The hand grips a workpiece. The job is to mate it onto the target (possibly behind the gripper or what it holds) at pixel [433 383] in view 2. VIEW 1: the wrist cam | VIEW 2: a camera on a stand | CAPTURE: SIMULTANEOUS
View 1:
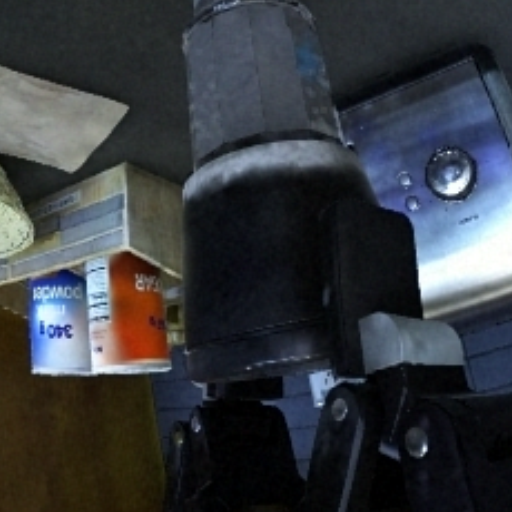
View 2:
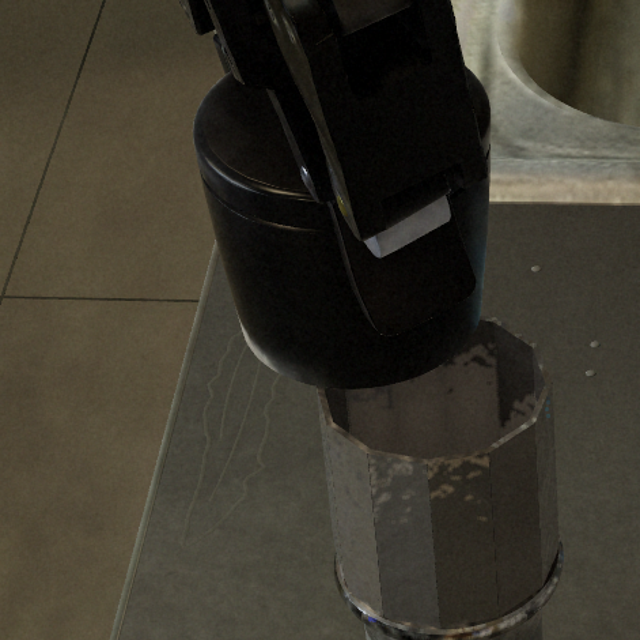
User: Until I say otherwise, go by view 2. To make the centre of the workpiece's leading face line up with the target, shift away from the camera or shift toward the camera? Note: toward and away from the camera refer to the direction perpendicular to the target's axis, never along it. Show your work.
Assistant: View 2: leading end at (361, 316), target at (433, 383)
View 1: leading end at (273, 181), target at (271, 166)
Let g be the gap along the axis, d the offset away from view 2's camera, and s the offset to the right in view 2
s ≈ -13.6 mm
In view 2 it looks 15.3 mm out along the axis: 0.76 g + 0.65 d + 0.01 s = 15.3
In view 1 it looks 4.2 mm out along the axis: 0.91 g - 0.24 d + 0.33 s = 4.2
Solving: g = 12.1 mm, d = 9.6 mm
Answer: Toward
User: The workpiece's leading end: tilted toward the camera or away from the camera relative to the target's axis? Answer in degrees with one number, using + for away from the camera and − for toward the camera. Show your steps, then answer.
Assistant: If it were straight, the workpiece would be seen about 51° from end-on
It's seen about 52° from end-on
Its tail end leans 52 - 51 = 1° away from the camera, so its leading end points toward the camera
Answer: -1
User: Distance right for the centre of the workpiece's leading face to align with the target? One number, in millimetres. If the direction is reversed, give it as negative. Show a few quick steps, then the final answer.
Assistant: Leading end at (361, 316), target at (433, 383)
Gap along the axis ≈ 12.0 mm
Pushed straight on, it lands at (366, 359)
Its miss has a component of 64.7 px left
Scale that way ≈ 4.74 px/mm
Offset = 64.7 / 4.74 = 13.6 mm
Answer: 13.6
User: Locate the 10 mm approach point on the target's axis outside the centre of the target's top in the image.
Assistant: (430, 346)
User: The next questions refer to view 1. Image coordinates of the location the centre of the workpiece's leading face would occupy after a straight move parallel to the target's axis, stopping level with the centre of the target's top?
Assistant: (266, 143)
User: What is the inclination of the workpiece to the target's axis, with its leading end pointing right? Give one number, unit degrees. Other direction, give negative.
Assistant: 0
